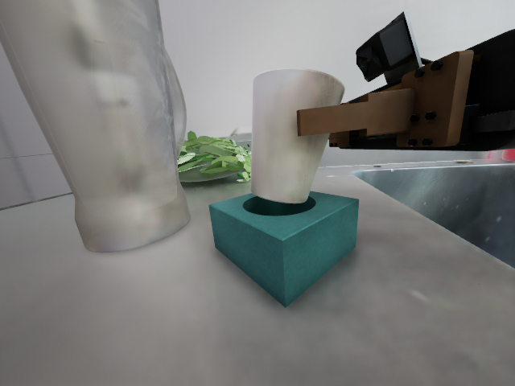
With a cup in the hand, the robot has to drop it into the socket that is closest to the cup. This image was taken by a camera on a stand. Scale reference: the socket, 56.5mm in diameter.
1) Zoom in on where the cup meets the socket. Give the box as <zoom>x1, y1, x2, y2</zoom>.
<zoom>160, 50, 390, 280</zoom>
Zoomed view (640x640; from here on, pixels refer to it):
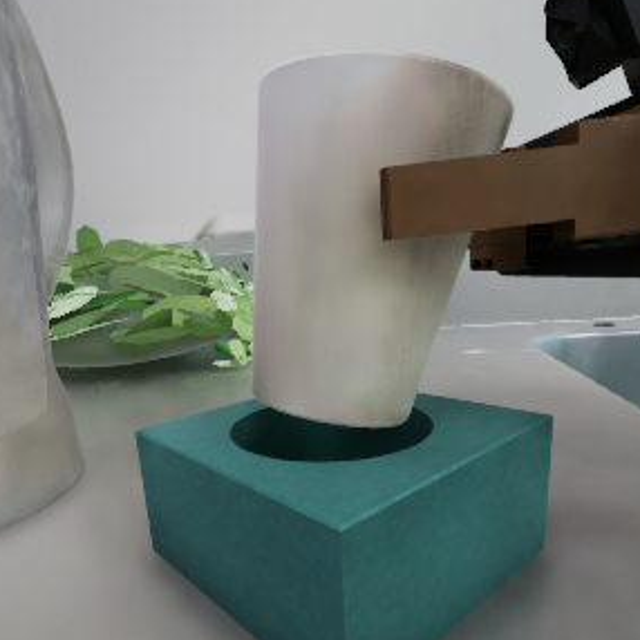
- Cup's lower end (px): (328, 404)
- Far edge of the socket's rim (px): (327, 397)
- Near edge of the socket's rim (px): (331, 462)
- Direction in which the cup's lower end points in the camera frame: [-0.14, 0.96, 0.23]
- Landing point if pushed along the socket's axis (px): (329, 423)
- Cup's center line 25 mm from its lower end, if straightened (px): (323, 314)
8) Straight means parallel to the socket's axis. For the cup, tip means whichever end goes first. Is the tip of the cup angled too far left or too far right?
Too far left
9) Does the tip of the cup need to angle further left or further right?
Further right
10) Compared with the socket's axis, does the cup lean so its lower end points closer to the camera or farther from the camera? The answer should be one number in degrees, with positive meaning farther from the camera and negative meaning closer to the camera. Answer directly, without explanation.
-3
